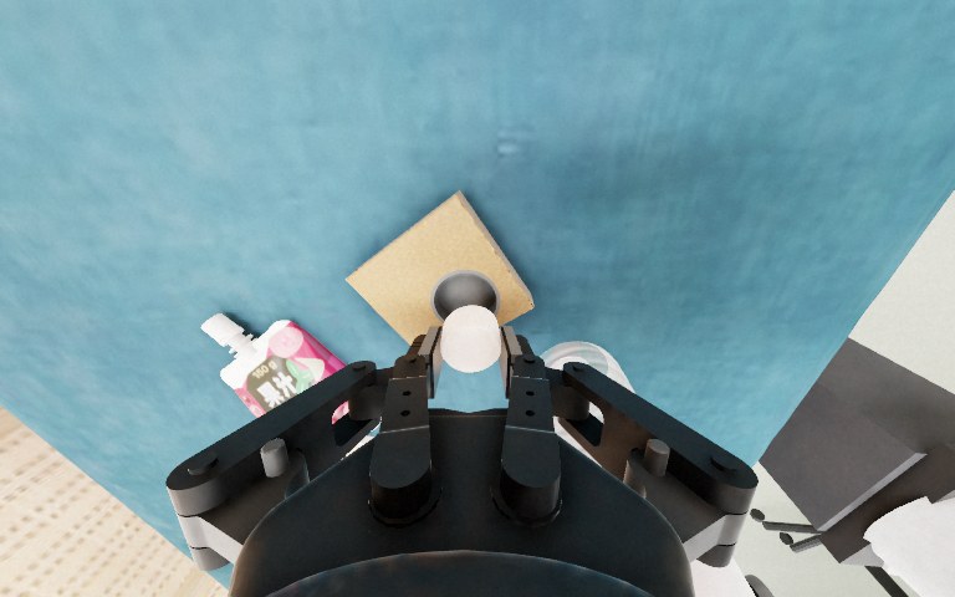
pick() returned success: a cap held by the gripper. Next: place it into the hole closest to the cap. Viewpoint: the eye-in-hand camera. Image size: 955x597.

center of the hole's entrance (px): (465, 301)
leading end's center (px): (470, 328)
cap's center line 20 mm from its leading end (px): (470, 350)
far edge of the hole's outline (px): (461, 327)
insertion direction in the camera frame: [0.04, -0.48, 0.88]
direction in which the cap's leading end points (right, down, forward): [-0.02, -0.48, 0.87]
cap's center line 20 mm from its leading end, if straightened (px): (468, 350)
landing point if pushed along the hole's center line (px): (471, 319)
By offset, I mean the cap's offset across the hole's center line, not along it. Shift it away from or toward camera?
Toward
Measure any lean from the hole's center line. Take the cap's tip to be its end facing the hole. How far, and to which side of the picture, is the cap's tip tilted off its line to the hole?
4° to the left
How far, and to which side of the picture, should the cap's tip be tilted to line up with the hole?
4° to the right
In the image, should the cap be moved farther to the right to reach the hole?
No
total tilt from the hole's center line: 4°
